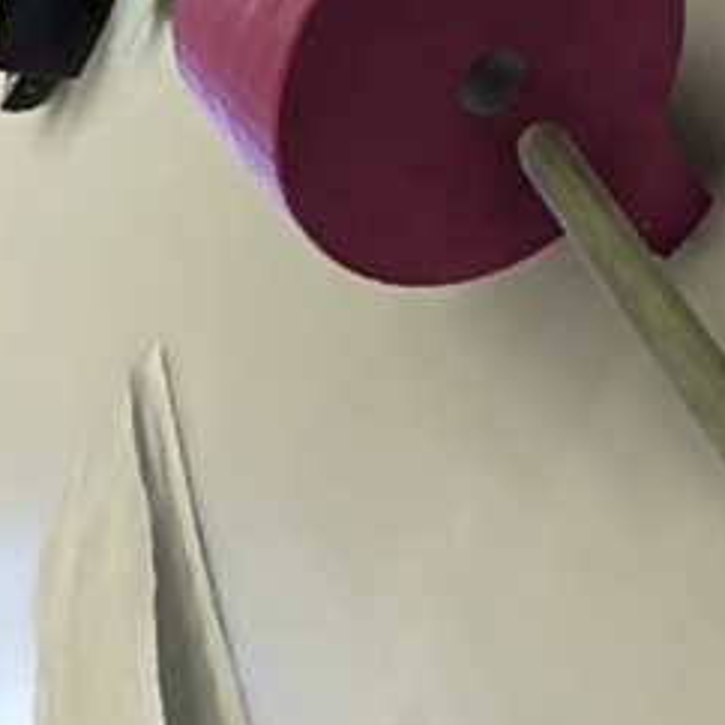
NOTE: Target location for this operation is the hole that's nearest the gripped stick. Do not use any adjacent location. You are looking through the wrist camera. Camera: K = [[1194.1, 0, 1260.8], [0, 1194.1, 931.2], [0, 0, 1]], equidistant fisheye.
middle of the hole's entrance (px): x=491, y=82
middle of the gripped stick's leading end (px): x=535, y=136
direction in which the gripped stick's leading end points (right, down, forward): [-0.61, -0.79, -0.02]
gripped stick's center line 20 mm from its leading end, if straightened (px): x=636, y=206
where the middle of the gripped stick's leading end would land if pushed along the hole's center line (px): x=524, y=129
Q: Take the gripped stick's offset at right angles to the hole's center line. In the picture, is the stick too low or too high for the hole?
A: It's too low in the picture.
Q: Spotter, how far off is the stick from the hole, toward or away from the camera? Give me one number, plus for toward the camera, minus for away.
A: -6.3 mm
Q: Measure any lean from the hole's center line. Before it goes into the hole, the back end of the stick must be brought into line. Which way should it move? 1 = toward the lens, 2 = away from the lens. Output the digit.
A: 1
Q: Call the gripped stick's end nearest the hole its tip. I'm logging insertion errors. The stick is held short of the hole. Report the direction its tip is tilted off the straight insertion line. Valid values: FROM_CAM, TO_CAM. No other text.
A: TO_CAM
